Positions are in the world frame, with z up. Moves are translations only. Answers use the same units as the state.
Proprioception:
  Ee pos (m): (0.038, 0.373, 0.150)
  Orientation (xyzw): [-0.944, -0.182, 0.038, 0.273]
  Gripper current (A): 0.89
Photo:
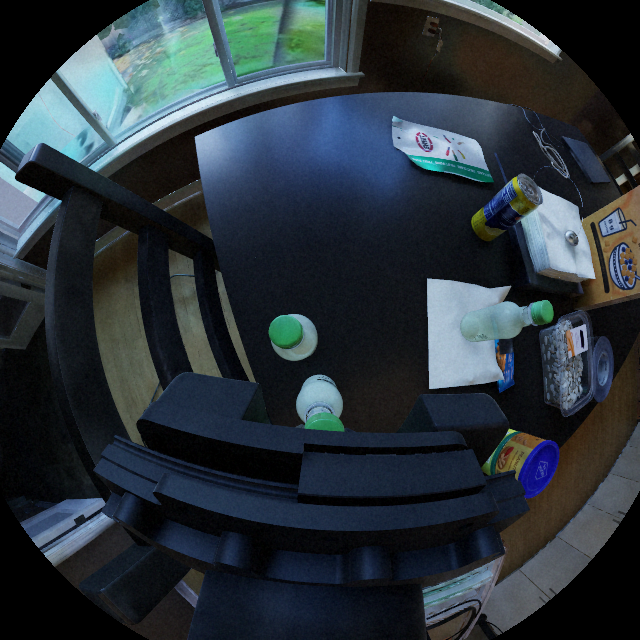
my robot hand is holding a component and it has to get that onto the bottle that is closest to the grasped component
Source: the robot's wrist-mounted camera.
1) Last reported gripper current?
0.89 A
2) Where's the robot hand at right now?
(0.038, 0.373, 0.150)
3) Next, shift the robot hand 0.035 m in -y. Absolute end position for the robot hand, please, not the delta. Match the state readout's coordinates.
(0.038, 0.338, 0.150)
